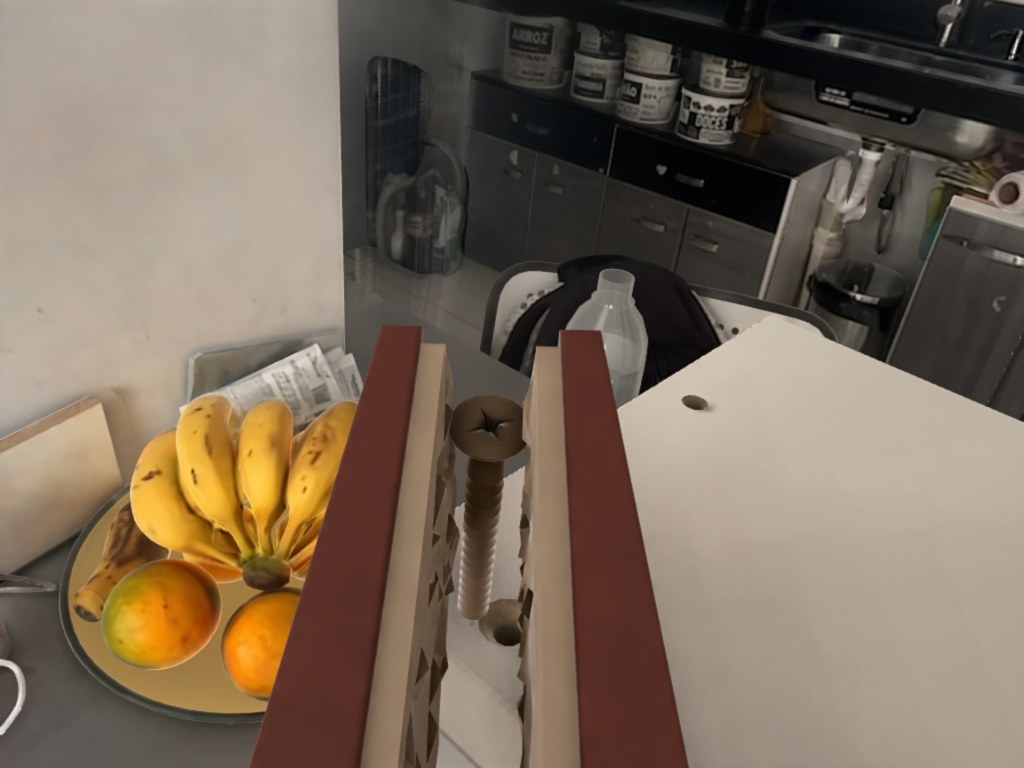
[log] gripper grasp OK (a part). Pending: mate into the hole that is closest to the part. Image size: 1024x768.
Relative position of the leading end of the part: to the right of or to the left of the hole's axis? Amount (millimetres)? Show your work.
Leading end at (471, 626), hole at (509, 622)
Gap along the axis ≈ 0.7 mm
Pushed straight in, it lands at (470, 630)
Its miss has a component of 37.7 px to the left
Scale that way ≈ 8.31 px/mm
Offset = 37.7 / 8.31 = 4.5 mm
Answer: left, 4.5 mm

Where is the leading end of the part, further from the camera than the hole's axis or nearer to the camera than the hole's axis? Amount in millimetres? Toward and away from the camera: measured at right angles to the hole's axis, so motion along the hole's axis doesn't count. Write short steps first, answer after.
Leading end at (471, 626), hole at (509, 622)
Gap along the axis ≈ 0.7 mm
Pushed straight in, it lands at (470, 630)
Its miss has a component of 11.9 px nearer to the camera
Scale that way ≈ 6.6 px/mm
Offset = 11.9 / 6.6 = 1.8 mm
Answer: nearer, 1.8 mm

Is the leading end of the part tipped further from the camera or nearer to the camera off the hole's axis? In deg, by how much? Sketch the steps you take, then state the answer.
If it were straight, the part would be seen about 40° from end-on
It's seen about 27° from end-on
Its top leans 40 - 27 = 13° nearer to the camera, so its leading end points further from the camera
Answer: further, 13°

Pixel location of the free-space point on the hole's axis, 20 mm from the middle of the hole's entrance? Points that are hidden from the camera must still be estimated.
(526, 497)

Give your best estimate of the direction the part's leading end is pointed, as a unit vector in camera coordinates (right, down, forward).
[-0.08, 0.69, 0.72]

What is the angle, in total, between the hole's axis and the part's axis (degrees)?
13°
